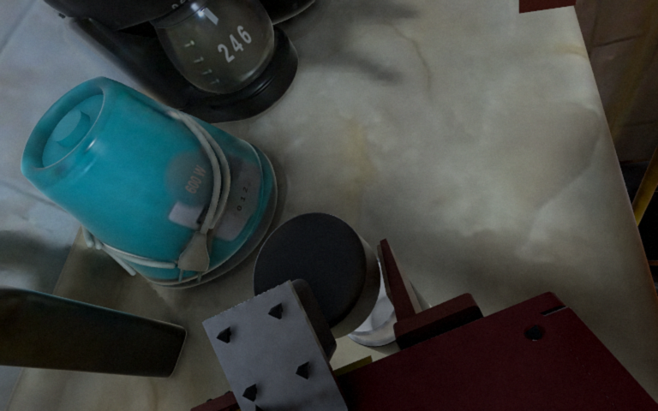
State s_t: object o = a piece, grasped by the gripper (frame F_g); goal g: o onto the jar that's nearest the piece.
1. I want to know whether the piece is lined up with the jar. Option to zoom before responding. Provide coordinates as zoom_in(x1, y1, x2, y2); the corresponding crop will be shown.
zoom_in(220, 180, 440, 400)
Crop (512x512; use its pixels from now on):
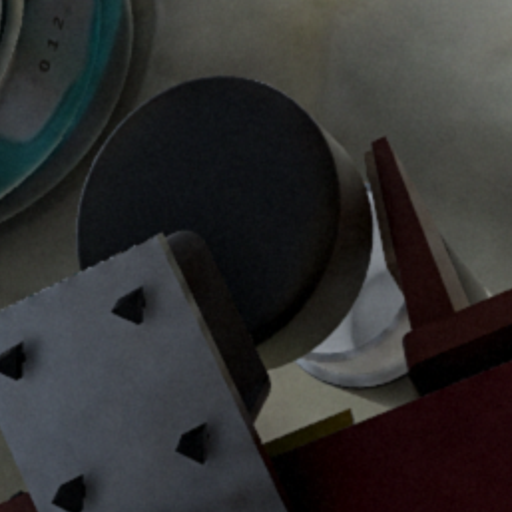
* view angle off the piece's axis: 26.3°
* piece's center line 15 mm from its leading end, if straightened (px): [214, 213]
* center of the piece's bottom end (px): [248, 236]

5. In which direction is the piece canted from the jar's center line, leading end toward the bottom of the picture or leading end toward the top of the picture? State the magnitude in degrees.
up, 3.3°

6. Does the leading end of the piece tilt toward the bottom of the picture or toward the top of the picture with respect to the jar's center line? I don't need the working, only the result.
up
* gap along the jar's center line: 34.3 mm

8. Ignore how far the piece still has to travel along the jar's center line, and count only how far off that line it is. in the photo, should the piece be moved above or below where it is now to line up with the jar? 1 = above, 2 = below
1

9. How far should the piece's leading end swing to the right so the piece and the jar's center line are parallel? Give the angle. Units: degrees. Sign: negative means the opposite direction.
1.0

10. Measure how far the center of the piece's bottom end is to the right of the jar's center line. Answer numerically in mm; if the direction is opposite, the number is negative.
-4.3

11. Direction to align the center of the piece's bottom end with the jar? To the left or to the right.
right
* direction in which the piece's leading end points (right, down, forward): [0.39, 0.38, 0.84]
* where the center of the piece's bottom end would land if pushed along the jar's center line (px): [310, 277]
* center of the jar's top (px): [327, 264]
